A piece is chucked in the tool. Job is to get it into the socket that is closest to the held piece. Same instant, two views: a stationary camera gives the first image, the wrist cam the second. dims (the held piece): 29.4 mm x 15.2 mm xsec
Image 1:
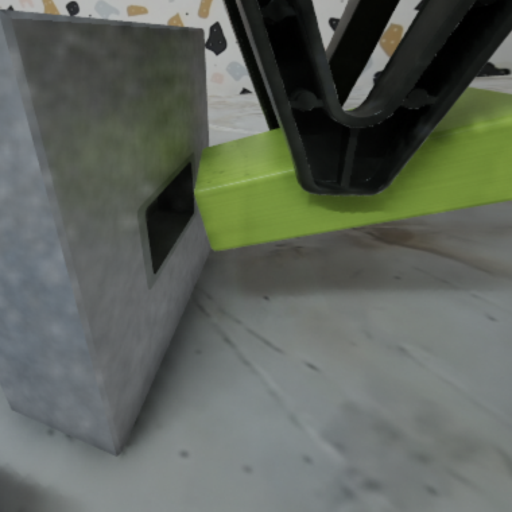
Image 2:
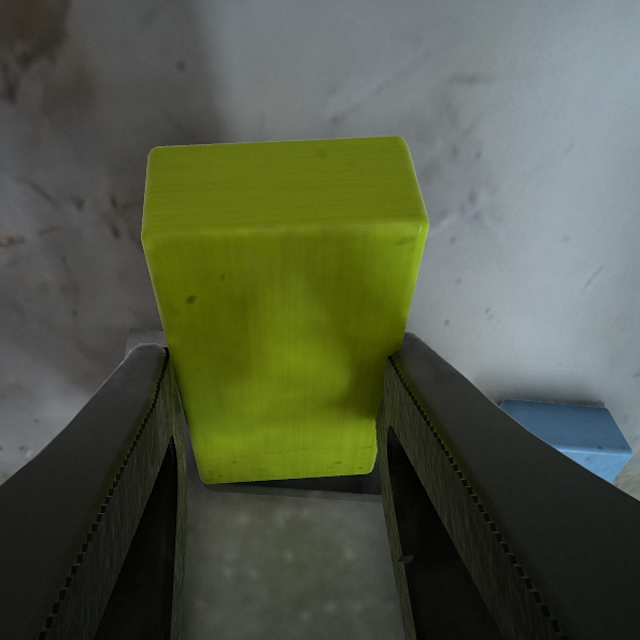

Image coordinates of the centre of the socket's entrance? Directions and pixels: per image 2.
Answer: (302, 454)
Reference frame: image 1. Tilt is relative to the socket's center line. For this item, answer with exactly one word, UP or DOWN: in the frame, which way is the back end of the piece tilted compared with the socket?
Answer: UP
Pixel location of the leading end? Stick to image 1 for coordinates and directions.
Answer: (205, 193)
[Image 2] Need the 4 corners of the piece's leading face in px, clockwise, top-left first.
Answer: (201, 409), (362, 400), (374, 476), (200, 487)
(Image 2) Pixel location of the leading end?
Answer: (284, 441)
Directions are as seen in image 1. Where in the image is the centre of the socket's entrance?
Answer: (174, 211)
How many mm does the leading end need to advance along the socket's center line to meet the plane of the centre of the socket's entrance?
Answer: 6.5 mm
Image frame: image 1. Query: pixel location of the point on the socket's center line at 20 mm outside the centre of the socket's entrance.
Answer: (260, 219)
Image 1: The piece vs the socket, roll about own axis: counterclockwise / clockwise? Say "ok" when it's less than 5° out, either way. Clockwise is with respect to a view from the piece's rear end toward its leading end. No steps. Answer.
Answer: ok
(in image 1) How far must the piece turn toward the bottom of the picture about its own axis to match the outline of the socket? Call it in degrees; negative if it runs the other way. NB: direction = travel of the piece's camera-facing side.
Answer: -2
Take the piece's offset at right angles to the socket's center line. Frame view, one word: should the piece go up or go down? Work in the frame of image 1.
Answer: down
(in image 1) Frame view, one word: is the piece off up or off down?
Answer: up
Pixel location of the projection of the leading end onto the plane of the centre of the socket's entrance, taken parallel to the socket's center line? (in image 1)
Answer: (180, 192)
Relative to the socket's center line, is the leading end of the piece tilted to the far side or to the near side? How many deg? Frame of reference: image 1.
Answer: 5° to the near side
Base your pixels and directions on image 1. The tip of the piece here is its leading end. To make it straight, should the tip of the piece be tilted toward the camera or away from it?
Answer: The tip should be tilted 5° away from the camera.
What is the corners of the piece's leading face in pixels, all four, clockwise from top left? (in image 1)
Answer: (200, 147), (214, 195), (211, 254), (191, 191)
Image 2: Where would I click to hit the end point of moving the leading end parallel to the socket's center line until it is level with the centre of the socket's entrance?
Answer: (277, 465)
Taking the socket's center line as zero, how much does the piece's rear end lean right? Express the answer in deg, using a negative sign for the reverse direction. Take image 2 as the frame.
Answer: -8
